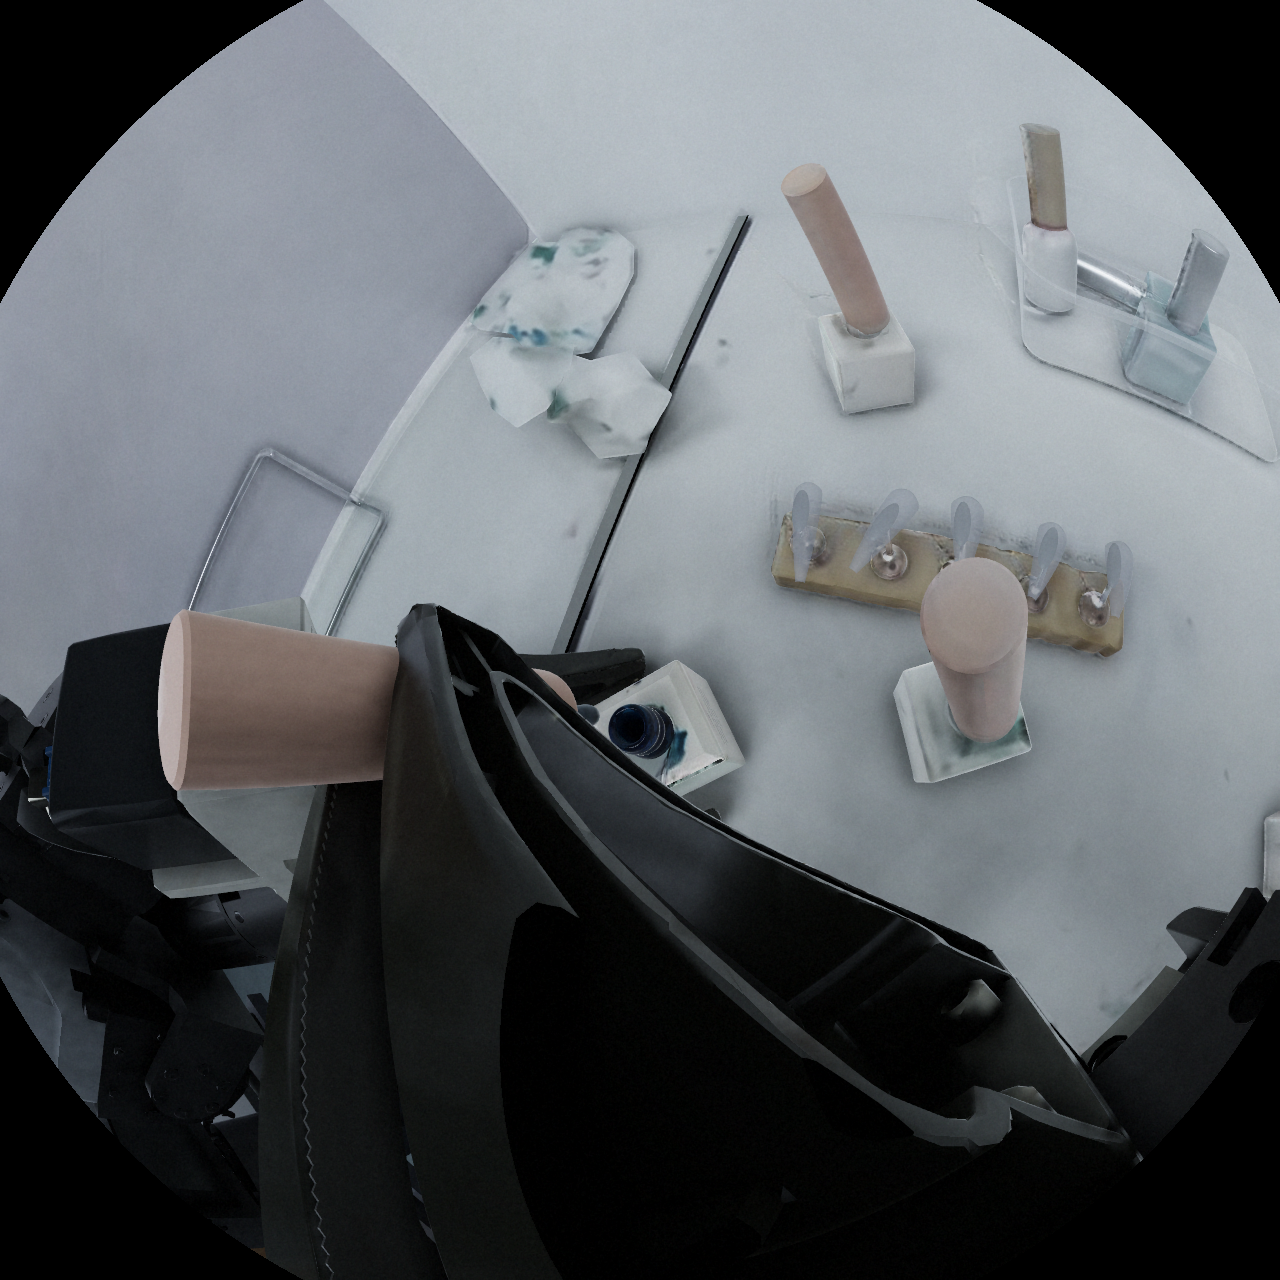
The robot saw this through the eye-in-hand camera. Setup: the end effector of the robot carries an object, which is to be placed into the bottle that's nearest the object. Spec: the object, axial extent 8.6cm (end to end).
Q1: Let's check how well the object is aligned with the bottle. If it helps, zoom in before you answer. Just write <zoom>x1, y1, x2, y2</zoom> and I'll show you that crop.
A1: <zoom>560, 650, 660, 750</zoom>
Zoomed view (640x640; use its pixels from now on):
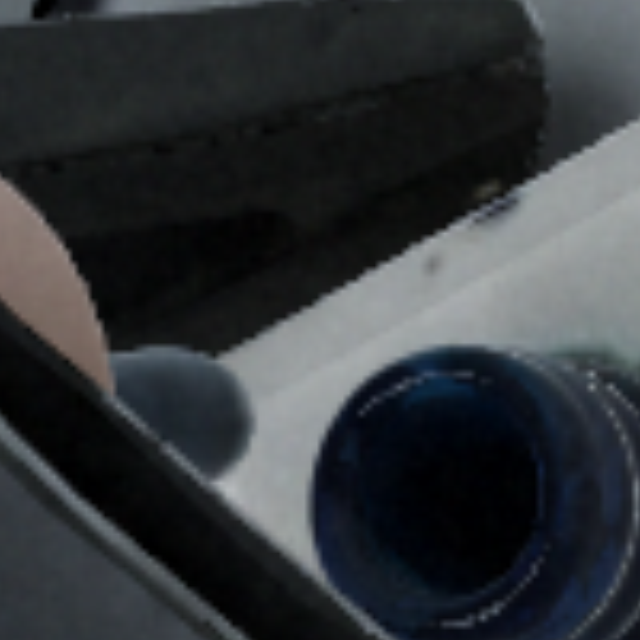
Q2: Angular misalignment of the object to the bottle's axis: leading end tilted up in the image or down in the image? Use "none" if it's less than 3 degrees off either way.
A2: Up
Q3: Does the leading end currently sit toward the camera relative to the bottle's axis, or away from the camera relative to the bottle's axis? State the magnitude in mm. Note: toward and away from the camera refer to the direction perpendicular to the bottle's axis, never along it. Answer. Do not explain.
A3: Away, 3 mm
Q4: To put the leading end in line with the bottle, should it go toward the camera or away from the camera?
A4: Toward
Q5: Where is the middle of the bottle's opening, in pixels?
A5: (437, 494)
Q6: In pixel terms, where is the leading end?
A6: (205, 421)
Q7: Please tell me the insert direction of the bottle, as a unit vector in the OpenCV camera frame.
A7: [0.40, 0.27, 0.88]
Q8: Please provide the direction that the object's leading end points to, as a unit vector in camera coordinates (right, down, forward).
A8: [0.28, 0.14, 0.95]
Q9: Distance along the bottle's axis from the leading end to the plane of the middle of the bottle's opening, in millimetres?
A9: 13 mm
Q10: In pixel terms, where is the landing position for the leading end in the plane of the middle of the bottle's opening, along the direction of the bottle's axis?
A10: (374, 469)
